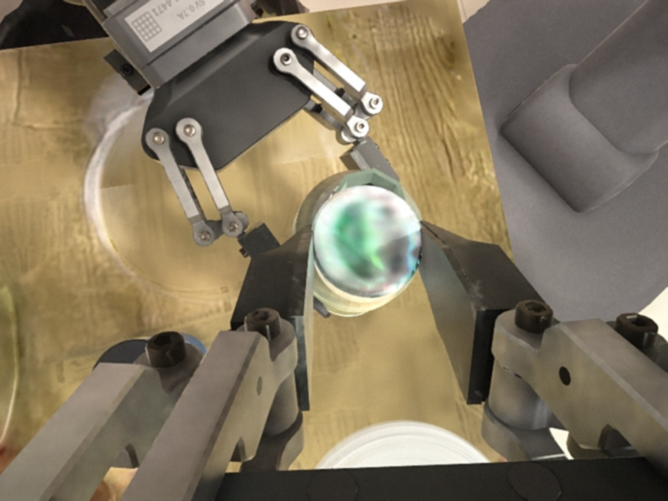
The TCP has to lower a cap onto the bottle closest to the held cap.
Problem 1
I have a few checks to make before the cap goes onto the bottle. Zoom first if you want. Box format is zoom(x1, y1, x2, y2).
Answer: zoom(150, 90, 480, 420)
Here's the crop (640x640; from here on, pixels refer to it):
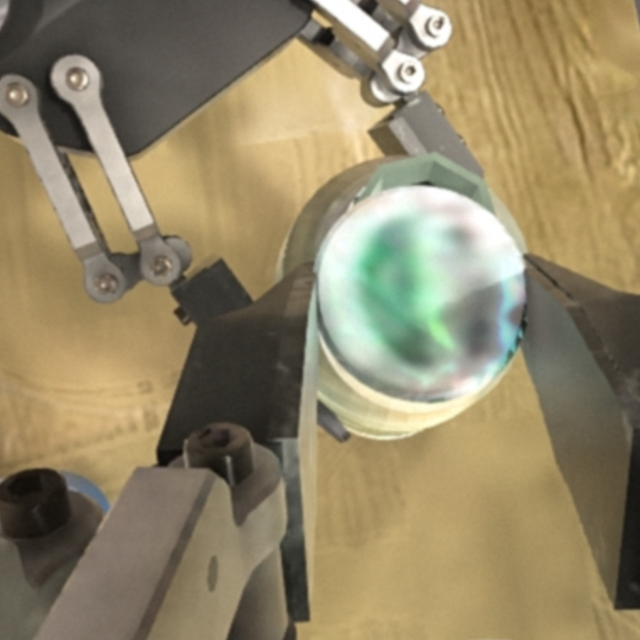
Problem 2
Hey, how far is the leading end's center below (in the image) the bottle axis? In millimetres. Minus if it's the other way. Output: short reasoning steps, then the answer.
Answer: Leading end at (414, 312), bottle at (425, 225)
Gap along the axis ≈ 9.1 mm
Pushed straight on, it lands at (409, 320)
Its miss has a component of 95.9 px down in the image
Scale that way ≈ 6.03 px/mm
Offset = 95.9 / 6.03 = 15.9 mm
Answer: +15.9
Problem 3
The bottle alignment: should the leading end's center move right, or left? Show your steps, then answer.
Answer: Leading end at (414, 312), bottle at (425, 225)
Gap along the axis ≈ 9.1 mm
Pushed straight on, it lands at (409, 320)
Its miss has a component of 16.6 px left
Scale that way ≈ 6.13 px/mm
Offset = 16.6 / 6.13 = 2.7 mm
Answer: Right
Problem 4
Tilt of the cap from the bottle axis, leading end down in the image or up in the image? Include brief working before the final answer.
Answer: Leading end at (414, 312)
10 mm back along its center line: (419, 297)
If it were straight, that would be at (421, 301)
The difference has a component of 3.7 px up in the image
At about 7.01 px/mm, that's 3.7 / 7.01 = 0.5 mm
Its top leans asin(0.5 / 10) = 3° that way, so its leading end points down in the image
Answer: Down
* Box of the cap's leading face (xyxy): [315, 216, 513, 412]
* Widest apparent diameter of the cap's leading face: 200 px
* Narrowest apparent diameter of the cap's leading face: 193 px
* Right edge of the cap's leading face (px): (515, 312)
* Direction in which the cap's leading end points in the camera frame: [0.00, 0.21, 0.98]
